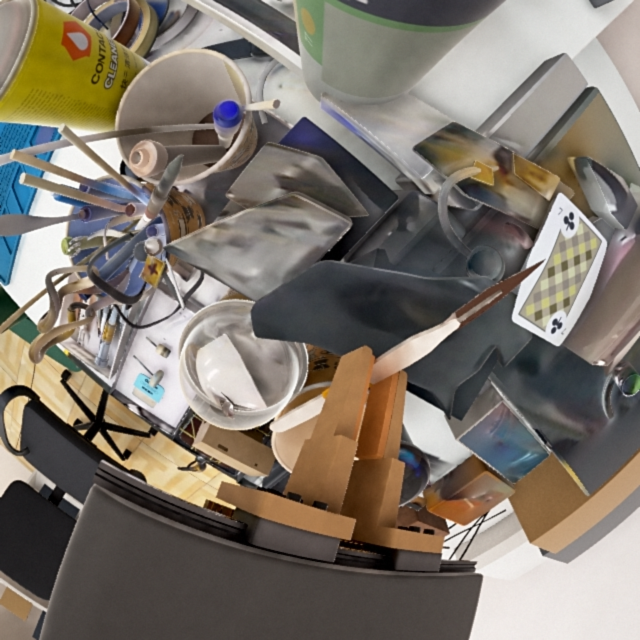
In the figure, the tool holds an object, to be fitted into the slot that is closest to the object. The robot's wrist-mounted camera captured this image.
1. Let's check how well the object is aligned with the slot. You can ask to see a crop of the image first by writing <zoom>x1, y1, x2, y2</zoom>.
<zoom>200, 380, 310, 490</zoom>
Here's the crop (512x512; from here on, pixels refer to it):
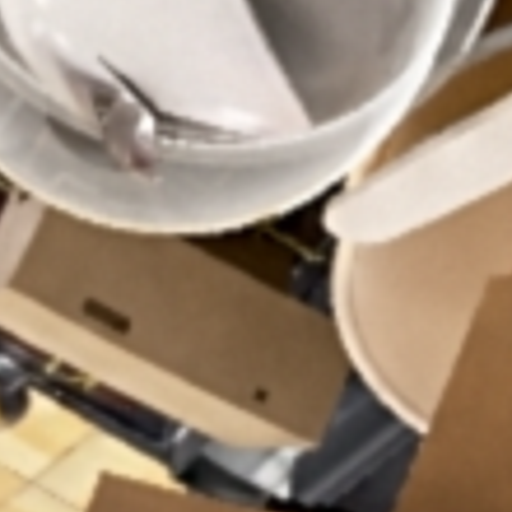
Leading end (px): [340, 229]
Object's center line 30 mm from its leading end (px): [479, 153]
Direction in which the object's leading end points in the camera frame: [-0.59, 0.51, 0.62]
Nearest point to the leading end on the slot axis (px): [351, 243]
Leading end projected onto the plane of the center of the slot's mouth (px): [99, 307]
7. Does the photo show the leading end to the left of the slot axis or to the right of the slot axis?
Left
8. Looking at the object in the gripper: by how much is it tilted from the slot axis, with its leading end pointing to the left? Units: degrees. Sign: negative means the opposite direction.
5.9
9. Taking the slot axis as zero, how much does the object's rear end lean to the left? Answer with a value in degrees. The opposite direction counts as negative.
-5.9
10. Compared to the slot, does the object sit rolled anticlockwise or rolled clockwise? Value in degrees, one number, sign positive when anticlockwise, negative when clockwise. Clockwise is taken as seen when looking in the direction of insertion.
2.9
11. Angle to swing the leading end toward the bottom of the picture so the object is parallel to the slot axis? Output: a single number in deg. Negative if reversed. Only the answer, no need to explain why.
-8.2
